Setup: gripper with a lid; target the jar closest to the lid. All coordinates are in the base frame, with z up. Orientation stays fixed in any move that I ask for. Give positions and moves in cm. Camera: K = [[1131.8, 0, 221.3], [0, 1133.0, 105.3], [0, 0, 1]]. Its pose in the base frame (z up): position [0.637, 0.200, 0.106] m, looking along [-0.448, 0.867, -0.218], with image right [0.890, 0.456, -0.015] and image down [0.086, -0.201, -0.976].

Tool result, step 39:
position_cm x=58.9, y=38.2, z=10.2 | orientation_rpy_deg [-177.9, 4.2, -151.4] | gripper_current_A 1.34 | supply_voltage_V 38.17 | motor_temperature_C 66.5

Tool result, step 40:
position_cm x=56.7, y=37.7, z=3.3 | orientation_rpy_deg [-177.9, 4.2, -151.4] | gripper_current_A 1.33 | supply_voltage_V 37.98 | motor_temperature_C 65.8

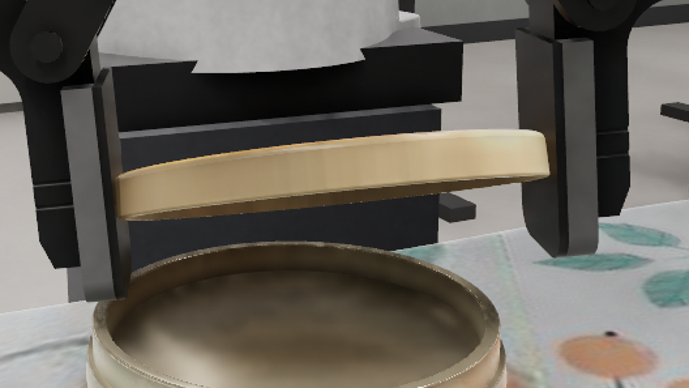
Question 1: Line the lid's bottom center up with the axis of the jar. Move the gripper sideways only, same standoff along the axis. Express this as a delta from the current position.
x=-0.5, y=-0.4, z=0.0
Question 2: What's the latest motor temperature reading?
65.8 C
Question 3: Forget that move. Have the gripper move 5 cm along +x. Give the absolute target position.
x=61.7, y=37.7, z=3.3
